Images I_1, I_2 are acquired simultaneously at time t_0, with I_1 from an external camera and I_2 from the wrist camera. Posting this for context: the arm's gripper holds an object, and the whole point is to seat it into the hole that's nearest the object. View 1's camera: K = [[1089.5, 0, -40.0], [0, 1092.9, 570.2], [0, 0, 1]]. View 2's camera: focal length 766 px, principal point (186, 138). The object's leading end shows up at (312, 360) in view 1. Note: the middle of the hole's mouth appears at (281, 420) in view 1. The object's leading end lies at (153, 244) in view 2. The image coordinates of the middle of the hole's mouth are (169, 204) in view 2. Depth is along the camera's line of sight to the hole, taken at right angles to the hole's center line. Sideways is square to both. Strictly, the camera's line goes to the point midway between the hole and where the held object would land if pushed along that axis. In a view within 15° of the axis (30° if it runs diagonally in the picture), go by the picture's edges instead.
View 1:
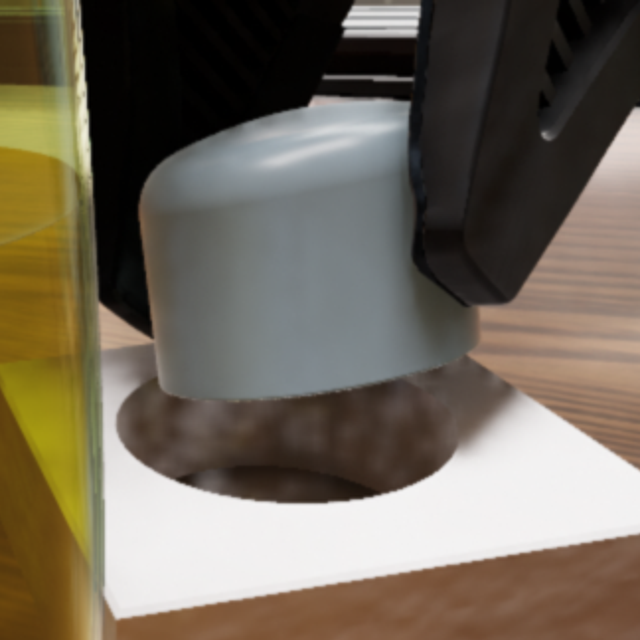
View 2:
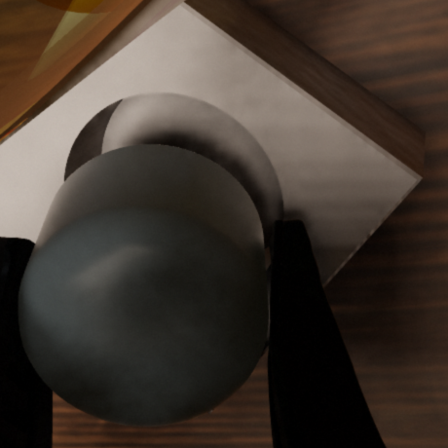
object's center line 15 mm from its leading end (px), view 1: (299, 222)

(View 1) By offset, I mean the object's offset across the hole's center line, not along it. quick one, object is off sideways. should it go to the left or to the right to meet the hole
to the left

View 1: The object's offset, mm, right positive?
2.7 mm

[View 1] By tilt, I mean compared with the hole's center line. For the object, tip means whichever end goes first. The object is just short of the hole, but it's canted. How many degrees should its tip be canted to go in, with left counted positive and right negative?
+11°

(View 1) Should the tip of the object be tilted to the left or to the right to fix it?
The tip should be tilted to the left.
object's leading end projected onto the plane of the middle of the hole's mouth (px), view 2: (165, 229)
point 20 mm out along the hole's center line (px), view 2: (122, 259)

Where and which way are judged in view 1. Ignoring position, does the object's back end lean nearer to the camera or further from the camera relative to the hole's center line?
further
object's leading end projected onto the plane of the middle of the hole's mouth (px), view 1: (307, 408)
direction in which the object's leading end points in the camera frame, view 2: [0.04, -0.38, 0.93]
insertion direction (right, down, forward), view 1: [0.07, 0.83, 0.55]
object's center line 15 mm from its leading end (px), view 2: (145, 300)
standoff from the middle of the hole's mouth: 5.9 mm
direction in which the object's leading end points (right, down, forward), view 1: [0.20, 0.92, 0.32]

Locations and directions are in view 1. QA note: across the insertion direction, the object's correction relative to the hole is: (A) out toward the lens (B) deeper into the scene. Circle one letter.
A

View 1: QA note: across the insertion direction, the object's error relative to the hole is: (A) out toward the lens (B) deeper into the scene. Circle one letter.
B
